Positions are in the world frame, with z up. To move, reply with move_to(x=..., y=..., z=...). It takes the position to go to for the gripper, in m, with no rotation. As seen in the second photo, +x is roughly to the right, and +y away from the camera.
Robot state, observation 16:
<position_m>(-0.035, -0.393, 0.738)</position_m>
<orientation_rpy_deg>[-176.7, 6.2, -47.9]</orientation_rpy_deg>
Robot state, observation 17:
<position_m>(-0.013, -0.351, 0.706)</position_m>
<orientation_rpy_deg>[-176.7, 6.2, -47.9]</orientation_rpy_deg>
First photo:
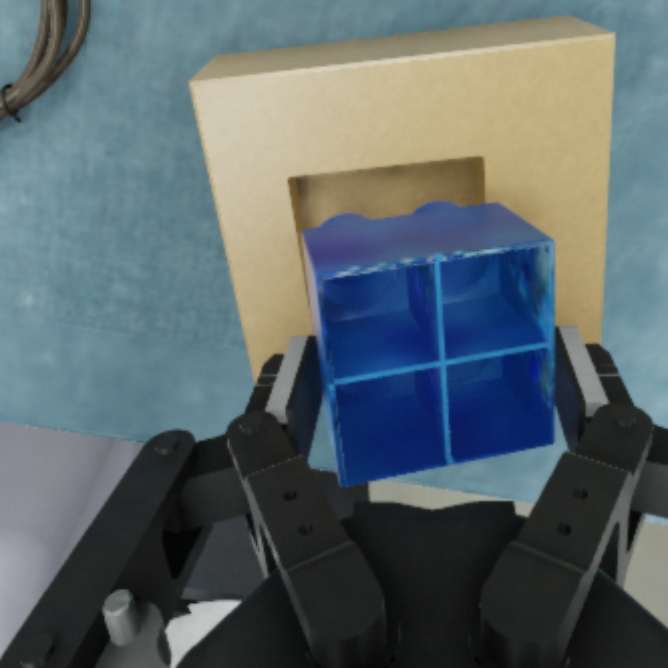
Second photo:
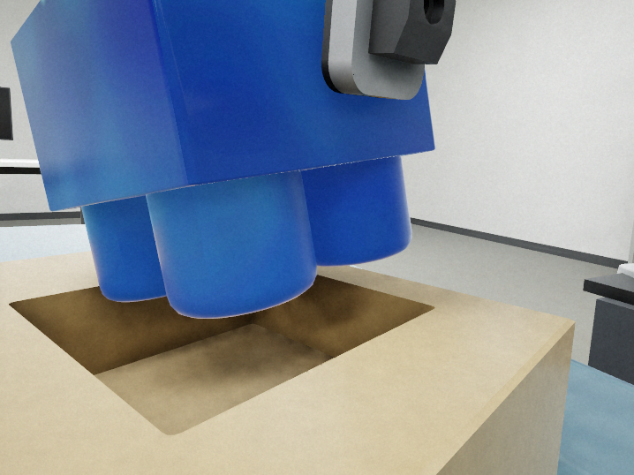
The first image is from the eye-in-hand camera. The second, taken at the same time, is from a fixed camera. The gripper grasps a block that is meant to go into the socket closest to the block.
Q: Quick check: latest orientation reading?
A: [-176.7, 6.2, -47.9]
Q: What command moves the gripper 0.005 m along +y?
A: move_to(x=-0.013, y=-0.346, z=0.706)
